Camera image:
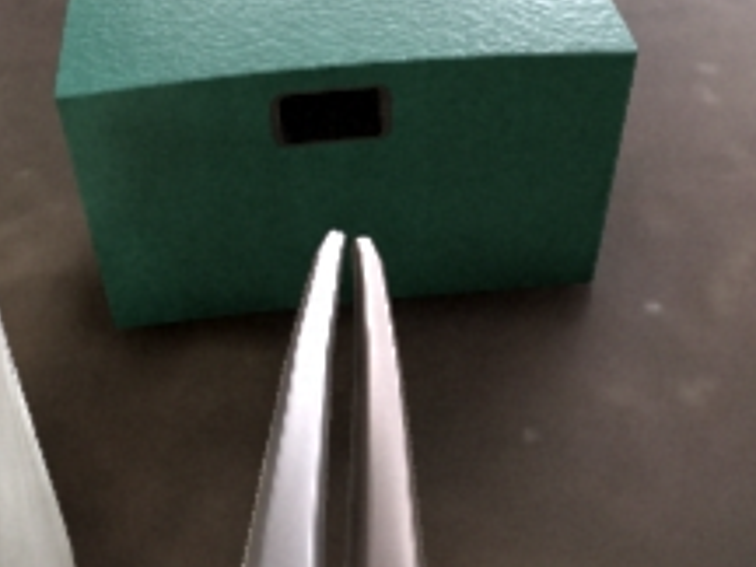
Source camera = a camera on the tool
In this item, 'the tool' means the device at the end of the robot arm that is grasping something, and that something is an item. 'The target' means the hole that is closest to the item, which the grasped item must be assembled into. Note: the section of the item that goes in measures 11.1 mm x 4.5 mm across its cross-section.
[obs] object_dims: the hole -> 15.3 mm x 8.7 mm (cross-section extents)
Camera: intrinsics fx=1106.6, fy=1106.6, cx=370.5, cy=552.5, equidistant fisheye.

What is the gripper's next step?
Swing the item's back end 6 degrees right and 10 degrees away from the camera, pivoting on its leading end. Twist it 14 degrees counterclockwise, as seen from its back end. Move the item 0.28 cm away from the camera. Then slide it straight in.
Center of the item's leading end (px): (348, 241)
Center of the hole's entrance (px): (331, 116)
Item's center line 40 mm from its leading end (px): (339, 478)
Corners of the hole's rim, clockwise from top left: (275, 97), (385, 87), (385, 135), (279, 145)
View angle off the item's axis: 34 degrees
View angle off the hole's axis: 37 degrees
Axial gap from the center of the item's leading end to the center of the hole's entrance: 2.95 cm
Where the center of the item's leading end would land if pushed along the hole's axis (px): (325, 101)
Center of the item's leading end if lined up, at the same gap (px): (355, 257)
